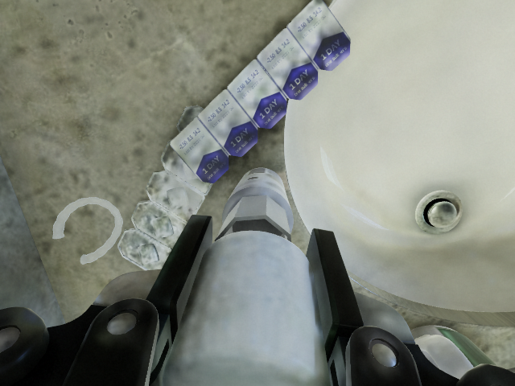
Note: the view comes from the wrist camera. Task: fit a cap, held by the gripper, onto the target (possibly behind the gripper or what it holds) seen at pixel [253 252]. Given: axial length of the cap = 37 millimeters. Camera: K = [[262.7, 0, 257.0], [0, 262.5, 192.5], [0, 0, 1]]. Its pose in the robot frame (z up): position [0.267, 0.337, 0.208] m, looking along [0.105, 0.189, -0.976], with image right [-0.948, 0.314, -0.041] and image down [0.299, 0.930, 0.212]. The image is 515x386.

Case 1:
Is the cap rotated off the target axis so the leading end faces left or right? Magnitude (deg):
1° right
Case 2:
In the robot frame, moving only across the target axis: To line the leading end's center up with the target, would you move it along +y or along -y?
-y
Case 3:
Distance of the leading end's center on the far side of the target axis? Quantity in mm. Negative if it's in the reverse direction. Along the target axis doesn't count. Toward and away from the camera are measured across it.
0
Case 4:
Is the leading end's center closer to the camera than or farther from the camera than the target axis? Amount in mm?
0 mm
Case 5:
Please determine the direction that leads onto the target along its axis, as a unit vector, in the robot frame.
[0.00, 0.00, -1.00]
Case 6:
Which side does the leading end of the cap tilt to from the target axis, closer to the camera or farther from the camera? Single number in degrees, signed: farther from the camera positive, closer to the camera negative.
-15
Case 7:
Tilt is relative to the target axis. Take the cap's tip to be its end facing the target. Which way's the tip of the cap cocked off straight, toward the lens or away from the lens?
Toward
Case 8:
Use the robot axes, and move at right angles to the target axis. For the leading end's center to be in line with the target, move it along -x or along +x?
+x
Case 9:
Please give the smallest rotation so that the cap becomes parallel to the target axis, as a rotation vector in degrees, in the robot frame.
[13, -7, 0]
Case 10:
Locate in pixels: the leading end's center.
[256, 272]
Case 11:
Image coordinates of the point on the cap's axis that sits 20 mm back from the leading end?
[249, 329]
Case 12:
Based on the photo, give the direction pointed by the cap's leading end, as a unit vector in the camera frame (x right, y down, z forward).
[0.08, -0.45, 0.89]
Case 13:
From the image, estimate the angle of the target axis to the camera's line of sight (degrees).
25
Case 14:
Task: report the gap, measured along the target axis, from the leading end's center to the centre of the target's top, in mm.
13
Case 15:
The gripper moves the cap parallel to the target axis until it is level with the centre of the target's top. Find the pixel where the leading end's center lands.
[257, 253]
